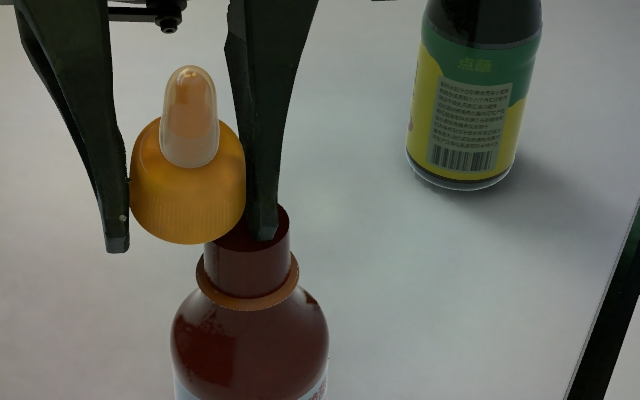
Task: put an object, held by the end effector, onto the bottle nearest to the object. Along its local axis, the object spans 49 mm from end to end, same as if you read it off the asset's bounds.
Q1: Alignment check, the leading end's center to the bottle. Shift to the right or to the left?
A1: right
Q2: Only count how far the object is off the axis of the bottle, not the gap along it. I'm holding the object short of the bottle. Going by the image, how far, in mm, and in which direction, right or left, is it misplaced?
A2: 16.3 mm, left
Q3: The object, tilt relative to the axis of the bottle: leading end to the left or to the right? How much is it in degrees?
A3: 4 degrees left
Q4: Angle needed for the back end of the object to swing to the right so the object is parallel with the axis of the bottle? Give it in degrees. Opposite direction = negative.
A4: -4
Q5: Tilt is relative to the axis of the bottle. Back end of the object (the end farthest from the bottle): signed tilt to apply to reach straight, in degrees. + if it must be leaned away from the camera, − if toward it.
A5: 14°
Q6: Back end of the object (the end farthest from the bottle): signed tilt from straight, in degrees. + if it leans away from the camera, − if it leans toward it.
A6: -14°
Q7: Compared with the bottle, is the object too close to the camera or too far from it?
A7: Too far
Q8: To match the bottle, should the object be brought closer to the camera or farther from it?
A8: Closer
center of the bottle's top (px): (246, 222)
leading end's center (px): (187, 196)
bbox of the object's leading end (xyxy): [128, 150, 245, 245]
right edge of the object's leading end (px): (245, 197)
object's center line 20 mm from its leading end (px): (189, 153)
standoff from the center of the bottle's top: 7.6 mm
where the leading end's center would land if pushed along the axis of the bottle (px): (188, 216)
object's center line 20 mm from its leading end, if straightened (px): (184, 140)
